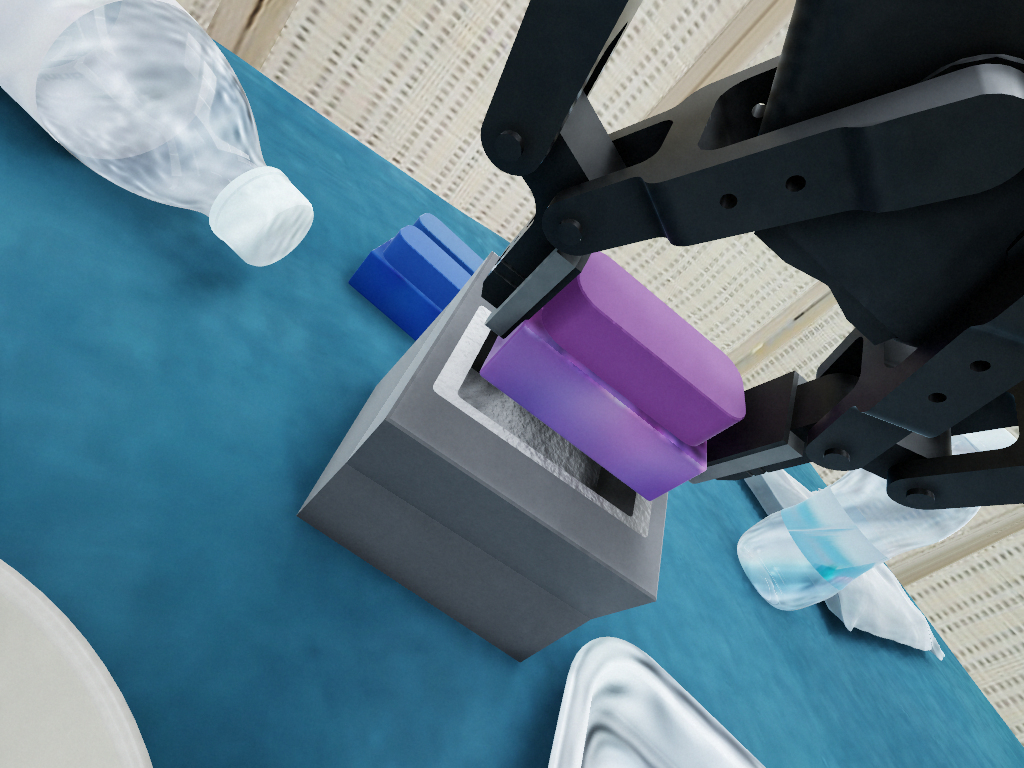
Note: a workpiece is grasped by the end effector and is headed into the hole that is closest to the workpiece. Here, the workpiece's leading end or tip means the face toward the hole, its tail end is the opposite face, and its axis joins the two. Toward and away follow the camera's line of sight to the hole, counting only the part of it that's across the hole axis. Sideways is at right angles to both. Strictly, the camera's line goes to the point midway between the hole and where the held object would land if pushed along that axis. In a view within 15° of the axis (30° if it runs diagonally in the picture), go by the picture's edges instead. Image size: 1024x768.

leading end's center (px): (576, 406)
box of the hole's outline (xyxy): [456, 323, 645, 519]
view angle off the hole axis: 48.4 deg
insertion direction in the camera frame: [-0.55, 0.48, 0.69]
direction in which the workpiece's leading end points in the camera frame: [-0.57, 0.53, 0.63]
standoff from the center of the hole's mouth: 7.3 mm
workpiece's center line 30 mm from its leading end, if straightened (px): (651, 353)
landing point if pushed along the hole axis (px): (561, 417)
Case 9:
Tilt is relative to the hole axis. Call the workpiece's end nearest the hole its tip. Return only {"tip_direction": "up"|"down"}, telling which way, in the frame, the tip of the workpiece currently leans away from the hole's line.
{"tip_direction": "down"}
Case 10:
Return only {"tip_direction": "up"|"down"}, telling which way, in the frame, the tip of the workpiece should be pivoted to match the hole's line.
{"tip_direction": "up"}
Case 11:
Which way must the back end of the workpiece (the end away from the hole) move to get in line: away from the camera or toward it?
Toward it
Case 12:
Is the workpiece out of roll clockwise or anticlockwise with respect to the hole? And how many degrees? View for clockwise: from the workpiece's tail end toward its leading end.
clockwise, 1.4 deg
